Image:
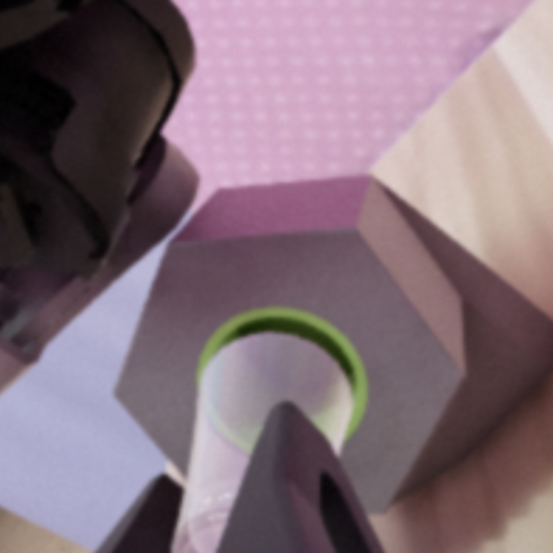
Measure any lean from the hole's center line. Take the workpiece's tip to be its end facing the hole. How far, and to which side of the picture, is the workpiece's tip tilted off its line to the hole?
4.5° to the left
